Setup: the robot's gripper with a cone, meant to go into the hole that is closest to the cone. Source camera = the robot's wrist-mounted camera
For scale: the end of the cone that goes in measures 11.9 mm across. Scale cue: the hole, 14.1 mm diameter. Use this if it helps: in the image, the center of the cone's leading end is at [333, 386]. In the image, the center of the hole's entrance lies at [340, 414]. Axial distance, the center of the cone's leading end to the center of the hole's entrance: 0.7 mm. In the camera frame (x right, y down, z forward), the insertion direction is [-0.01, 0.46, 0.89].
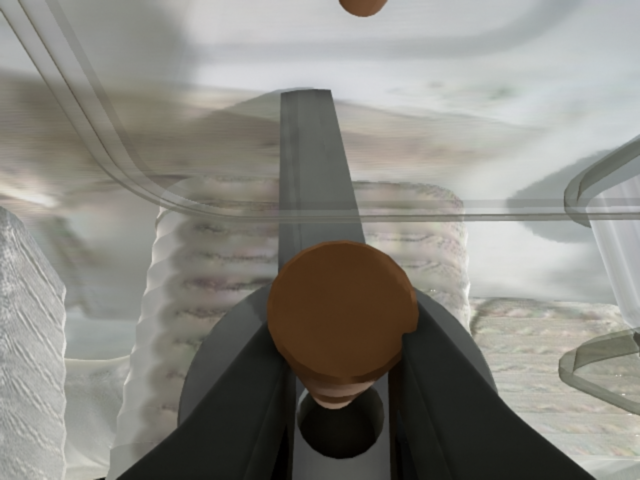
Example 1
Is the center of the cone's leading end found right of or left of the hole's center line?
Left
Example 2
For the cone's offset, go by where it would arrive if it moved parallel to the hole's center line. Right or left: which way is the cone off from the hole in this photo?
It's off to the left.
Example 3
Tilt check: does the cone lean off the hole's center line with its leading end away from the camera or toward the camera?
Away
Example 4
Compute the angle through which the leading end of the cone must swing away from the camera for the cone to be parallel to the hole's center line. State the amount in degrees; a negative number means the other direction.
-3
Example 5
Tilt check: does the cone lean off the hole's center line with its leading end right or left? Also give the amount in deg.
0°
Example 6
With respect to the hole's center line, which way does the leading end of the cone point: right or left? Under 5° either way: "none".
none
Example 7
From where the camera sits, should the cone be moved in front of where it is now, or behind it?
in front
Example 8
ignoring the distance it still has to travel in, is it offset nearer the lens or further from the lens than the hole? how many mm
further from the lens, 4.1 mm
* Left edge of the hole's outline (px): [296, 408]
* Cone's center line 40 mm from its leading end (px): [342, 307]
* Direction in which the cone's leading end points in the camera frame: [-0.01, 0.41, 0.91]
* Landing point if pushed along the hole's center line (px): [332, 387]
